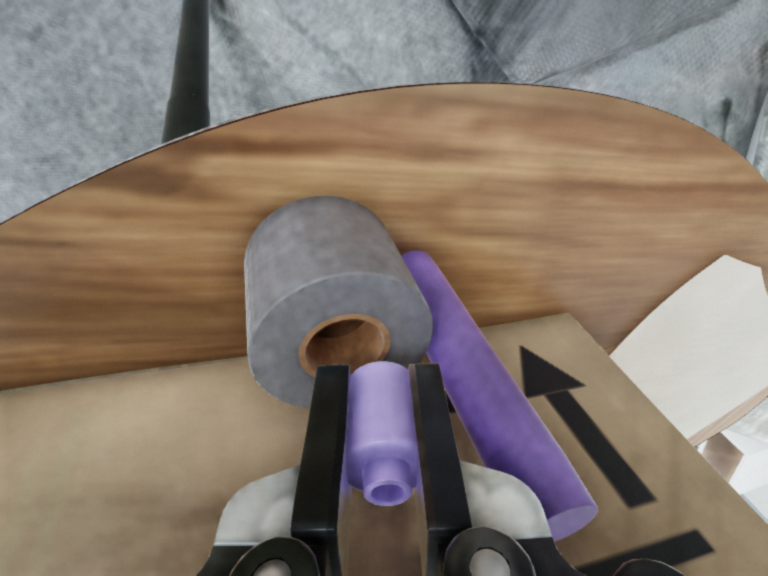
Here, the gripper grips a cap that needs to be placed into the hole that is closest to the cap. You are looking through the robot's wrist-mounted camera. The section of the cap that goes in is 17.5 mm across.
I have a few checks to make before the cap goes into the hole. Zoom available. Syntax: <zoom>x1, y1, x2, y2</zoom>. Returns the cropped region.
<zoom>260, 240, 580, 560</zoom>
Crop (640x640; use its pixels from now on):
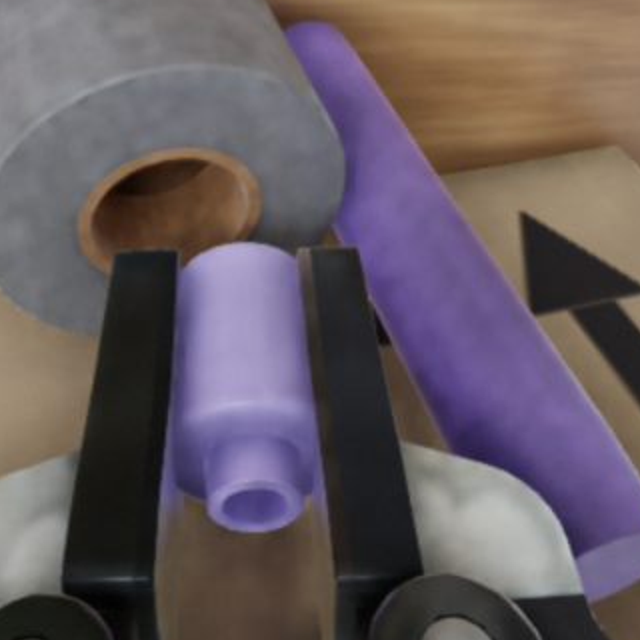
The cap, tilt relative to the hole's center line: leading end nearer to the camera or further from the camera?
further
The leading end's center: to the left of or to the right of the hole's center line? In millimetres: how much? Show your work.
Leading end at [243, 288], hole at [171, 219]
Gap along the axis ≈ 16.2 mm
Pushed straight in, it lands at [210, 192]
Its miss has a component of 45.2 px to the right
Scale that way ≈ 7.79 px/mm
Offset = 45.2 / 7.79 = 5.8 mm
Answer: 5.8 mm right
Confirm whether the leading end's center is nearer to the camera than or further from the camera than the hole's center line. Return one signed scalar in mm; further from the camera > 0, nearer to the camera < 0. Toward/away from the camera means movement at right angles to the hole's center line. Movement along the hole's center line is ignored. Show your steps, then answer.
Leading end at [243, 288], hole at [171, 219]
Gap along the axis ≈ 16.2 mm
Pushed straight in, it lands at [210, 192]
Its miss has a component of 13.9 px nearer to the camera
Scale that way ≈ 5.37 px/mm
Offset = 13.9 / 5.37 = 2.6 mm
Answer: -2.6
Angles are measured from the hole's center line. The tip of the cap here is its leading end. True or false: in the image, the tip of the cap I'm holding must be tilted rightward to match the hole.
False
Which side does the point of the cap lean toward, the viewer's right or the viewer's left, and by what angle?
The viewer's right, 13°
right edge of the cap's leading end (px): [312, 278]
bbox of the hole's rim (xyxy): [91, 158, 248, 274]
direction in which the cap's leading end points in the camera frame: [-0.03, -0.58, 0.81]
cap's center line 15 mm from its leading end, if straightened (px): [282, 402]
